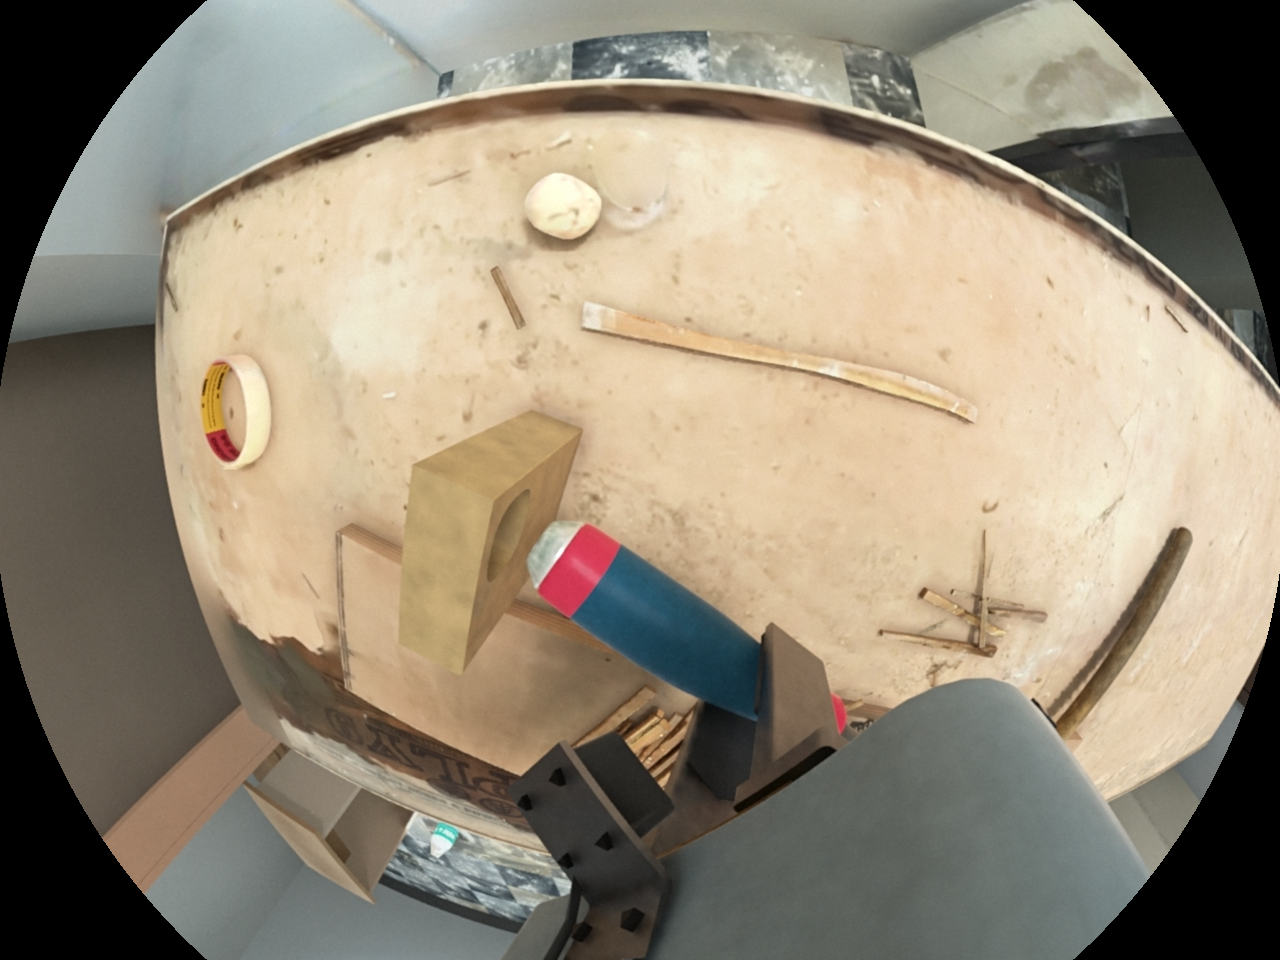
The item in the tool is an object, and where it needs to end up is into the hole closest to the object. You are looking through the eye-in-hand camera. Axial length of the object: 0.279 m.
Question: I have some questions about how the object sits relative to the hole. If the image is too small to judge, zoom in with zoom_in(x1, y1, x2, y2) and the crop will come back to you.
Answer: zoom_in(450, 390, 920, 860)
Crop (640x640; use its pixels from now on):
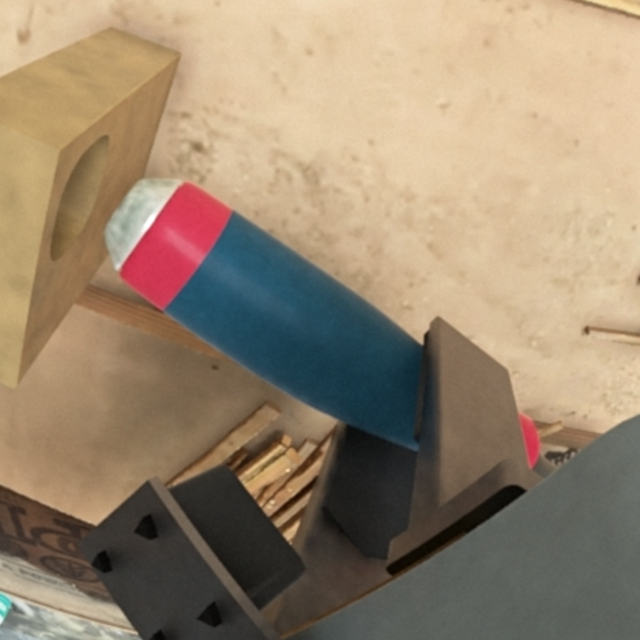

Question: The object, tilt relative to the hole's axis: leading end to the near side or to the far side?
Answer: near side

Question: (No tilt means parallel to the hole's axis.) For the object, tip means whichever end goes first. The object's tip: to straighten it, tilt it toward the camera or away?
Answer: Away, by 6.4°.

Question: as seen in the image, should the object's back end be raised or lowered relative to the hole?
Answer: it should be raised.

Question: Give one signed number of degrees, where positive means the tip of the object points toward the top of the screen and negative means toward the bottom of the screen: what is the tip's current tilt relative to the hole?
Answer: 13.9

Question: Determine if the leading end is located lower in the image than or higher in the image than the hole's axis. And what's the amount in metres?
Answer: higher, 0.0026 m

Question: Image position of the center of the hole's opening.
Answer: (80, 197)

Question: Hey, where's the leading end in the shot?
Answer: (120, 204)

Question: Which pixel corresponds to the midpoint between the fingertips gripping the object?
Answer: (424, 391)

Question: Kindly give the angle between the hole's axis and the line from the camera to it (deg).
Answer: 75.8 degrees

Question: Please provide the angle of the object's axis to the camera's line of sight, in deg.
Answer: 85.9 degrees

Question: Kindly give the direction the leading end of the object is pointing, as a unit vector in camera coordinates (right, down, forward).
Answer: [-0.81, -0.59, -0.03]

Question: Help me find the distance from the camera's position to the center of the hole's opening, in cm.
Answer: 16.5 cm

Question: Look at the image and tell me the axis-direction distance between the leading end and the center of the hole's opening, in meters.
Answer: 0.0107 m

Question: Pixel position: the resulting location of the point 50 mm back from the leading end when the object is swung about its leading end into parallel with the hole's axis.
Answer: (296, 272)

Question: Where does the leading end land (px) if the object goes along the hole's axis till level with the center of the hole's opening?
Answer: (84, 189)
